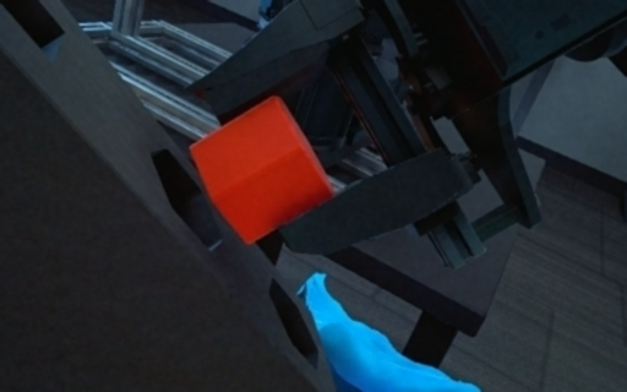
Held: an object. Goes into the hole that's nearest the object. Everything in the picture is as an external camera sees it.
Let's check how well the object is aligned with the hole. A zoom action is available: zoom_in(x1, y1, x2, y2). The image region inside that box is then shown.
zoom_in(100, 110, 360, 370)
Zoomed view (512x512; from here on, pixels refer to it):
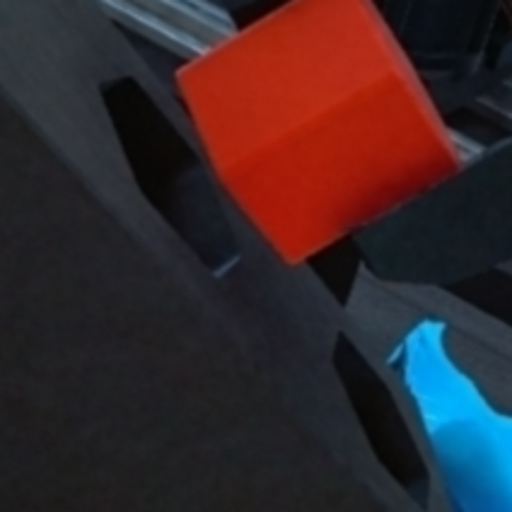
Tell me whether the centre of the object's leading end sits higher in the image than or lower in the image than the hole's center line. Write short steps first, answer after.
Leading end at (243, 161), hole at (172, 172)
Gap along the axis ≈ 10.1 mm
Pushed straight in, it lands at (183, 197)
Its miss has a component of 26.7 px down in the image
Scale that way ≈ 7.05 px/mm
Offset = 26.7 / 7.05 = 3.8 mm
Answer: lower
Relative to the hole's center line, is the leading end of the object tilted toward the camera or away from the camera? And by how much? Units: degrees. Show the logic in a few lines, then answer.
If it were straight, the object would be seen about 78° from end-on
It's seen about 77° from end-on
Its rear end leans 78 - 77 = 1° toward the camera, so its leading end points away from the camera
Answer: away, 1°
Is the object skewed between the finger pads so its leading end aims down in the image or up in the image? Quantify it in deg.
0°
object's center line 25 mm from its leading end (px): (395, 71)
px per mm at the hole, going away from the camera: 1.9
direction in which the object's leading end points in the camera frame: [-0.86, 0.50, 0.10]
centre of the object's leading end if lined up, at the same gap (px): (232, 136)
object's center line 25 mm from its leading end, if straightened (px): (395, 70)
